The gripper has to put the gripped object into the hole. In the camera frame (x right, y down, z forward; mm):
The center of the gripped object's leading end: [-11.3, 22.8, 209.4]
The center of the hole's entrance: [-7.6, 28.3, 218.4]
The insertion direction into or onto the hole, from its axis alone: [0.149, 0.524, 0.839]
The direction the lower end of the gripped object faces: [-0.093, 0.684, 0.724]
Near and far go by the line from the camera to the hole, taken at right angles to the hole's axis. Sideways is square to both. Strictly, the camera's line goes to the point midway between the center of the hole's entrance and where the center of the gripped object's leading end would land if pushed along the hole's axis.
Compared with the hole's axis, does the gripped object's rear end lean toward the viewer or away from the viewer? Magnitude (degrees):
away, 5 degrees
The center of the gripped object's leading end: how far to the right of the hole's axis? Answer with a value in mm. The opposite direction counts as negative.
-2
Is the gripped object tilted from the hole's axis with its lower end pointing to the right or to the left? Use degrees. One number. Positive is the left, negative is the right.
17
